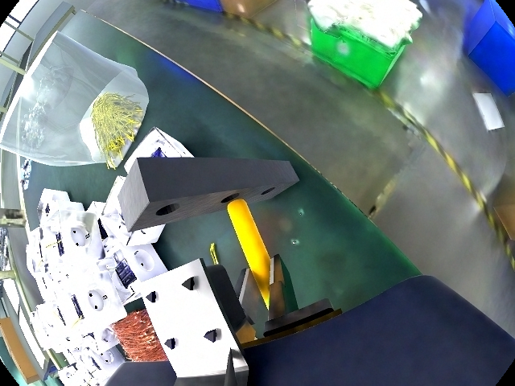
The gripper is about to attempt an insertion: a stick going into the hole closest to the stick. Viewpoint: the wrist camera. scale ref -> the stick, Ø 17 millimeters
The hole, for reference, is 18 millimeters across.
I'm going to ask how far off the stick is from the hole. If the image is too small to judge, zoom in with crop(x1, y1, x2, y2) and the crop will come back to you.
crop(180, 180, 280, 280)
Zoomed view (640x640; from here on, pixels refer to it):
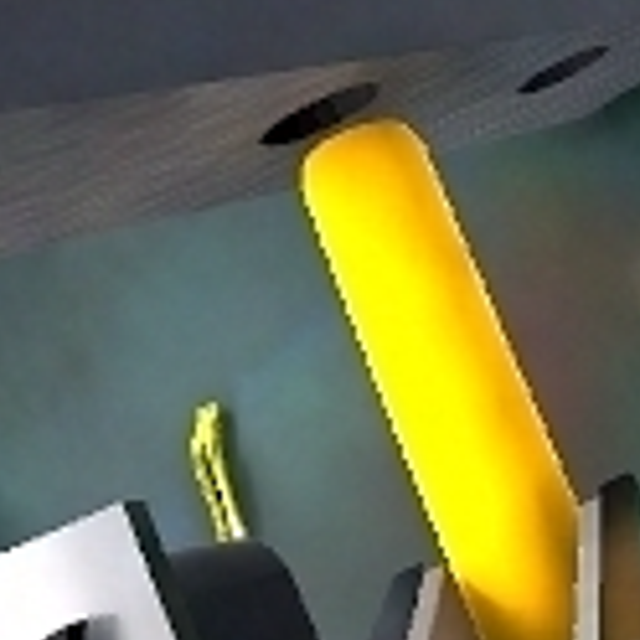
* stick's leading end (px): (356, 150)
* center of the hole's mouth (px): (321, 115)
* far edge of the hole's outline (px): (327, 128)
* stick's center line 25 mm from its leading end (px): (424, 319)
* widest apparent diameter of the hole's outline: 134 px
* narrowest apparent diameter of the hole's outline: 30 px
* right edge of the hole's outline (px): (382, 86)
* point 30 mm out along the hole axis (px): (417, 317)
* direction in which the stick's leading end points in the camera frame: [-0.38, -0.84, 0.39]
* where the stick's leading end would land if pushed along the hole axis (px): (336, 108)
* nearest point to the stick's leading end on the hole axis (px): (340, 157)
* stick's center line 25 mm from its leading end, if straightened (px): (438, 319)

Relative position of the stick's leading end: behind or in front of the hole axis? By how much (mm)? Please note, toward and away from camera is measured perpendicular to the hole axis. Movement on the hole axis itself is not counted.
Hard to tell from this view: somewhere between 2.0 mm in front and 11.0 mm behind. A closer look or another angle would help.

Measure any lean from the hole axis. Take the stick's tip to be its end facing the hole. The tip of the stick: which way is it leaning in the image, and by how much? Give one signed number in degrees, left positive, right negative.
-3.6°

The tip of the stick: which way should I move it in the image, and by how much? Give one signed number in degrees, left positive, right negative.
3.6°

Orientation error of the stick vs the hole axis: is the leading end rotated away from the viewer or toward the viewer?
away

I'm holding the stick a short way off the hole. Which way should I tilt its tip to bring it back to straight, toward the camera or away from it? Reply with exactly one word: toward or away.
toward

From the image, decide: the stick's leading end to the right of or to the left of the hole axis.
right
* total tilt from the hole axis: 12.0°
